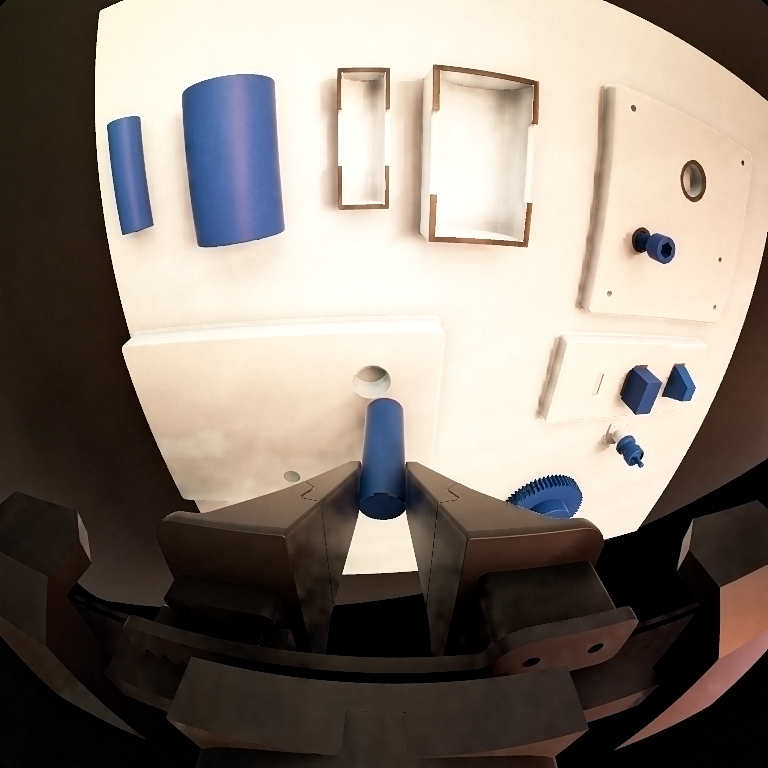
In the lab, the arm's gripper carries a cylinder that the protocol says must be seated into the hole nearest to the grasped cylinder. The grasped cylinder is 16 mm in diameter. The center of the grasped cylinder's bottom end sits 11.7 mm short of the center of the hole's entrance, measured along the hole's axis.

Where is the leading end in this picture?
[384, 411]
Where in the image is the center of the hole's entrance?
[371, 382]
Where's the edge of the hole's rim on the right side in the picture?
[390, 380]
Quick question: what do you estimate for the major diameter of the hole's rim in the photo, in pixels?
38 px
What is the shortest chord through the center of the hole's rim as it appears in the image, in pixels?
32 px
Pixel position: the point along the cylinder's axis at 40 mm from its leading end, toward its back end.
[382, 486]
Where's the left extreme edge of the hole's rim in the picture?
[352, 384]
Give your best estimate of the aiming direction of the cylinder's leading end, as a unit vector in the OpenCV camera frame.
[0.02, -0.59, 0.80]
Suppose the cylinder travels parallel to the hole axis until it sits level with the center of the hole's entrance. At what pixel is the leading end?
[383, 396]
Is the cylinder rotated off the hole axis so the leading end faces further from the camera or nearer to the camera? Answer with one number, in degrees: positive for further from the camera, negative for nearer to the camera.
-4
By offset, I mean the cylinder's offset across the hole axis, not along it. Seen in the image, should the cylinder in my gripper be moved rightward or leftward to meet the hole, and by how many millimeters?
Leftward, 4.5 mm
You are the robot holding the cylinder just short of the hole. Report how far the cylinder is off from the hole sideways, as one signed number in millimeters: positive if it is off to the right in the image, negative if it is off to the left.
+4.5 mm
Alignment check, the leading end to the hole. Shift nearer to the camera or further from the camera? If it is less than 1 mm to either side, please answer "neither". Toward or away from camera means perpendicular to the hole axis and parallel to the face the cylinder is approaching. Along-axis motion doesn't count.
Nearer
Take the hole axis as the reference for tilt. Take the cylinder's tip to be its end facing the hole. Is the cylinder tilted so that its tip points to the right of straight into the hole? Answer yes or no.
yes
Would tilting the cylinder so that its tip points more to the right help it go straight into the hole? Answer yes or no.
no
